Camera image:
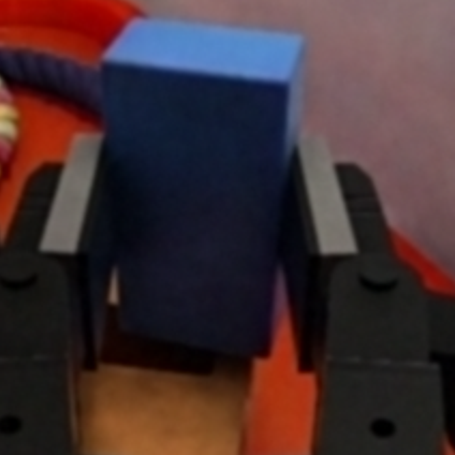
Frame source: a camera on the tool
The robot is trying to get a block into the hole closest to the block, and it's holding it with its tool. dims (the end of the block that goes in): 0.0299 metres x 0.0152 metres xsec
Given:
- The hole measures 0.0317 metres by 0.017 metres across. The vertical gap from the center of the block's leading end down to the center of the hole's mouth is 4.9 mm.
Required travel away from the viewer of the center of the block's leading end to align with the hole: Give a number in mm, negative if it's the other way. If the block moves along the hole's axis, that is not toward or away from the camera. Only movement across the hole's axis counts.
0.6

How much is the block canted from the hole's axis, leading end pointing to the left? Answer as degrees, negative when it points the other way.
-1

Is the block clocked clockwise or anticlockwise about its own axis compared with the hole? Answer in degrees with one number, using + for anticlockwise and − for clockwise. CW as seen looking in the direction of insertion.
-8

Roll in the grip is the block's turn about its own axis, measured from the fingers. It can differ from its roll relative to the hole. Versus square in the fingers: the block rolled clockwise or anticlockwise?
Clockwise

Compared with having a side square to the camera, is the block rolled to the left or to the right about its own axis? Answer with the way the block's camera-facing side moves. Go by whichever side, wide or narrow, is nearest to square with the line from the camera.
Left

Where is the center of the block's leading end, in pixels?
(203, 321)

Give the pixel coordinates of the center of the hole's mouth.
(139, 336)

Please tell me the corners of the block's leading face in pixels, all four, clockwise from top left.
(143, 282), (286, 308), (270, 362), (119, 332)

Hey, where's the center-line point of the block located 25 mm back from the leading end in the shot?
(203, 223)

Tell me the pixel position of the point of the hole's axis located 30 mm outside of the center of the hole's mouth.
(135, 218)

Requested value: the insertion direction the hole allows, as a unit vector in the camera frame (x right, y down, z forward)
[0.00, 0.89, 0.46]

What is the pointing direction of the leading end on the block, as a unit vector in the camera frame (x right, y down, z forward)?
[0.03, 0.88, 0.47]

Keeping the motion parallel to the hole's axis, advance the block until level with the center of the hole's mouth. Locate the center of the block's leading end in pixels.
(203, 338)

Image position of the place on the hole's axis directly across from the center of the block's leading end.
(139, 319)
